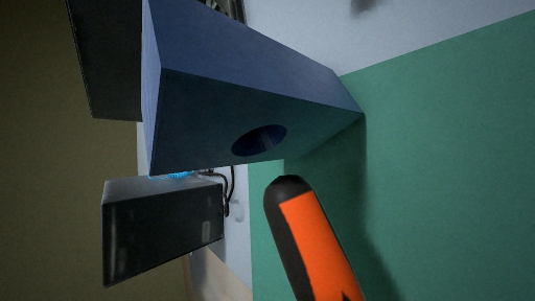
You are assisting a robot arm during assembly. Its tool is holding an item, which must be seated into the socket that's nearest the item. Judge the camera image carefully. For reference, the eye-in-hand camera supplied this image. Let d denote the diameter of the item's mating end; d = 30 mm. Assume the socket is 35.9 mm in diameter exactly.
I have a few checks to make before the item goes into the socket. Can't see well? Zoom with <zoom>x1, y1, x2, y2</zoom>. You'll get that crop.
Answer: <zoom>120, 41, 380, 301</zoom>
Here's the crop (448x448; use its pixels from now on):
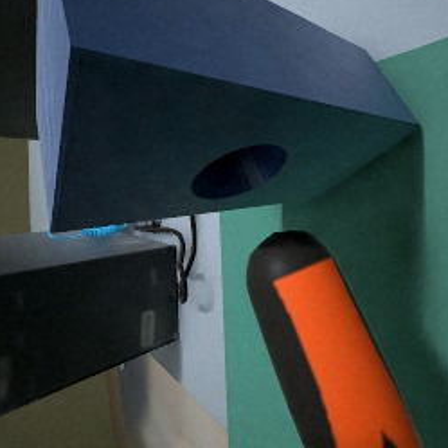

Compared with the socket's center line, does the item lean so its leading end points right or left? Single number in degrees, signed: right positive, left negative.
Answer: 0

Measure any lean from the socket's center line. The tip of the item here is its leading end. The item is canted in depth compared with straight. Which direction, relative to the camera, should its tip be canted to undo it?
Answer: Away from the camera

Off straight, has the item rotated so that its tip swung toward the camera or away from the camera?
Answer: Toward the camera
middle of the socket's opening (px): [240, 174]
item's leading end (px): [273, 232]
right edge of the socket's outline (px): [287, 155]
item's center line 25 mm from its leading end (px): [305, 308]
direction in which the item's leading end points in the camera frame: [-0.37, -0.88, 0.30]
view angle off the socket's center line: 66 degrees
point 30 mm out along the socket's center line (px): [273, 254]
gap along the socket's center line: 23.5 mm
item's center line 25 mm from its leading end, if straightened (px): [305, 309]
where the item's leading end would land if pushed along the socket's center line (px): [248, 172]
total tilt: 3 degrees
